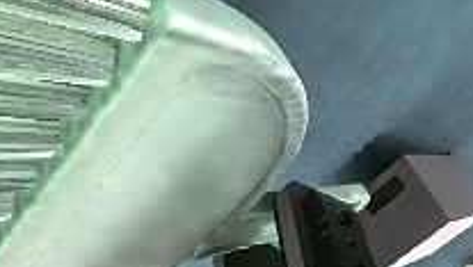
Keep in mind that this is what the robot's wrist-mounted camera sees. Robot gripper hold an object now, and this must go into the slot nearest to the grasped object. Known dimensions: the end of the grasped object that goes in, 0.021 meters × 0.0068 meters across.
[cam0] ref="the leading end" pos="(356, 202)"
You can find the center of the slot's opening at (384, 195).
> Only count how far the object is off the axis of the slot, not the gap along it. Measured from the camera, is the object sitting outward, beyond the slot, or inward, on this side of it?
Inward
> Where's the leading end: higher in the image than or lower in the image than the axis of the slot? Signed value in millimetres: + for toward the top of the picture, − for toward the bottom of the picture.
-2
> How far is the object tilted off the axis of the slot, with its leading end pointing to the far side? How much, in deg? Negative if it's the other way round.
4
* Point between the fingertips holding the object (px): (280, 242)
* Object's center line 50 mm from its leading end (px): (278, 216)
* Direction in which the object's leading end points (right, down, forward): [0.51, 0.02, 0.86]
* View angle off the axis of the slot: 29°
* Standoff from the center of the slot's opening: 26 mm
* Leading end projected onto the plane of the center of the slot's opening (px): (388, 198)
